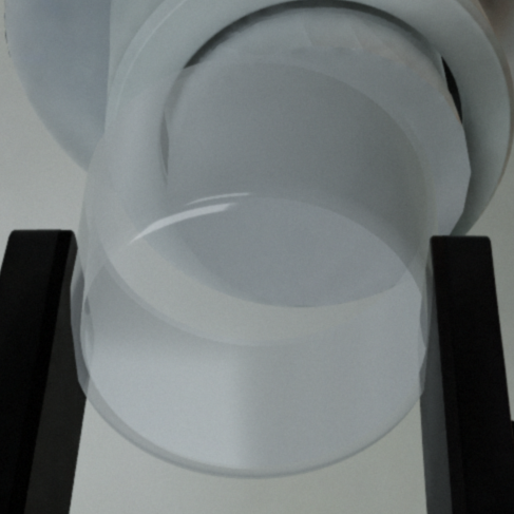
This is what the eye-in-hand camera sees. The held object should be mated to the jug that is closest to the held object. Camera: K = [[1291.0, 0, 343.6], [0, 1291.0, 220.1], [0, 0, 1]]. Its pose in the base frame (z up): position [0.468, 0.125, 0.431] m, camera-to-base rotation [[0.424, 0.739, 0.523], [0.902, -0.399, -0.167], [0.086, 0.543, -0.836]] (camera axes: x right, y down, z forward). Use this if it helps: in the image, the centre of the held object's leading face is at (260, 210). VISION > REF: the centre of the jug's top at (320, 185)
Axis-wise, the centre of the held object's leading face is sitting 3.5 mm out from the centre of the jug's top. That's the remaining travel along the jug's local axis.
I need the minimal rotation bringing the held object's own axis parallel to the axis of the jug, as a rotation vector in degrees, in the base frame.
[-5, -1, 0]
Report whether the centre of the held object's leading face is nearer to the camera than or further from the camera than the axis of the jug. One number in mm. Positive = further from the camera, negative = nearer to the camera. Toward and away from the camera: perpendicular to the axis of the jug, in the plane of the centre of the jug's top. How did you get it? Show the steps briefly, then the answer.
Leading end at (260, 210), jug at (320, 185)
Gap along the axis ≈ 3.5 mm
Pushed straight on, it lands at (259, 196)
Its miss has a component of 5.4 px further from the camera
Scale that way ≈ 6.48 px/mm
Offset = 5.4 / 6.48 = 0.8 mm
Answer: 0.8
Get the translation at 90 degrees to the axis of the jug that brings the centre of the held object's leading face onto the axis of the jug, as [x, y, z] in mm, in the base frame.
[2.2, 7.8, 0.0]
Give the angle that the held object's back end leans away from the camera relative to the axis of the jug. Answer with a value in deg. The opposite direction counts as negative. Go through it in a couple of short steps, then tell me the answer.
If it were straight, the held object would be seen about 32° from end-on
It's seen about 36° from end-on
Its back end leans 36 - 32 = 4° further from the camera, so its leading end points nearer to the camera
Answer: 4
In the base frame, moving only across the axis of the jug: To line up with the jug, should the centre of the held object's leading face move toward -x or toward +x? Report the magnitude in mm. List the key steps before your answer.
Move to the right ≈ 8.1 mm, along [0.37, 0.93, 0.00]
Move further from the camera ≈ -0.8 mm, along [0.93, -0.37, 0.00]
x: 8.1 × 0.37 + -0.8 × 0.93 = 2.3 mm
Answer: 2.3 mm +x
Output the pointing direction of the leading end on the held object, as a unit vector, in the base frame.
[-0.02, 0.08, -1.00]
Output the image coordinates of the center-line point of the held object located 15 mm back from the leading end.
(256, 284)
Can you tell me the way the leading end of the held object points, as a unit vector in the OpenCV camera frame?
[-0.02, -0.59, 0.81]
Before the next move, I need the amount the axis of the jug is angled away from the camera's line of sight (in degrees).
32
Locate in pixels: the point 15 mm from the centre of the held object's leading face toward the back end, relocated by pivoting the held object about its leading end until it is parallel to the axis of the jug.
(264, 278)
